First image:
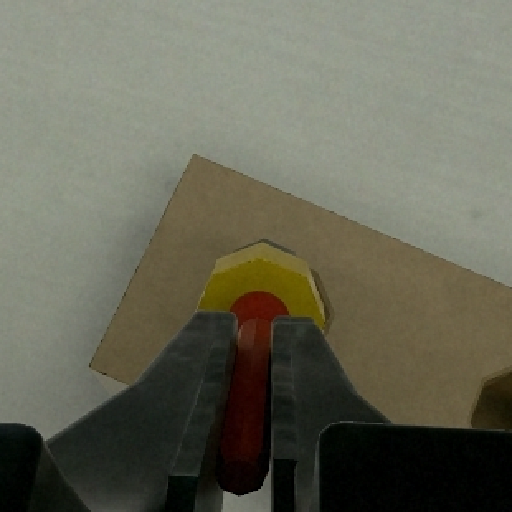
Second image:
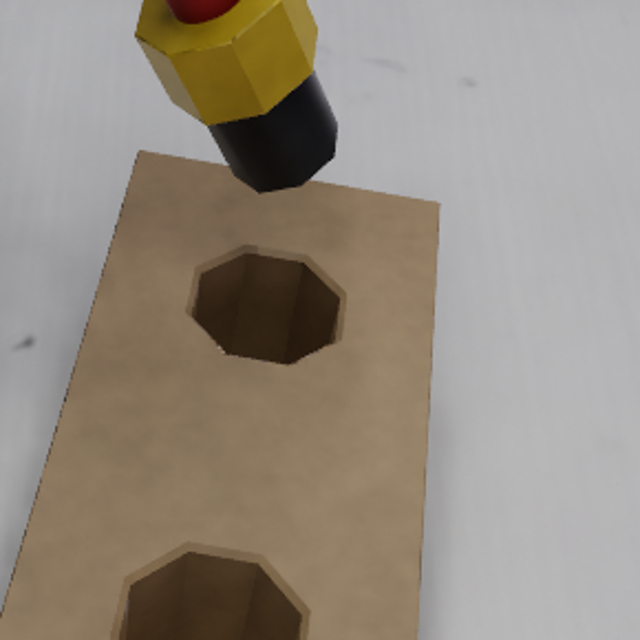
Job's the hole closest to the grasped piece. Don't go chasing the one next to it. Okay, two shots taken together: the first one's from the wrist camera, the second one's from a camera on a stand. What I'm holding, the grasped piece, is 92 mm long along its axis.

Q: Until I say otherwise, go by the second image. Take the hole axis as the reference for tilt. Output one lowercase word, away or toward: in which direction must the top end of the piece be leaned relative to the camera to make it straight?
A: away
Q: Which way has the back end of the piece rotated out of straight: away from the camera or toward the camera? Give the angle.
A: Toward the camera, 8°
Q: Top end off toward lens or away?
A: toward
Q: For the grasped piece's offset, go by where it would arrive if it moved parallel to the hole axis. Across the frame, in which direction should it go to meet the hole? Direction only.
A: right
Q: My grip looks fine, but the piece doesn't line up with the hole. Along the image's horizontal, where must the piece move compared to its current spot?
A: To the right of it.
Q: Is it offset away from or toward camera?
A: Away
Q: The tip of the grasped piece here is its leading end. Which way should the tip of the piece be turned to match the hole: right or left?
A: Left
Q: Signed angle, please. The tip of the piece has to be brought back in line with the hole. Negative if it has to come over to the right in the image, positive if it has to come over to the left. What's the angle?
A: 27°
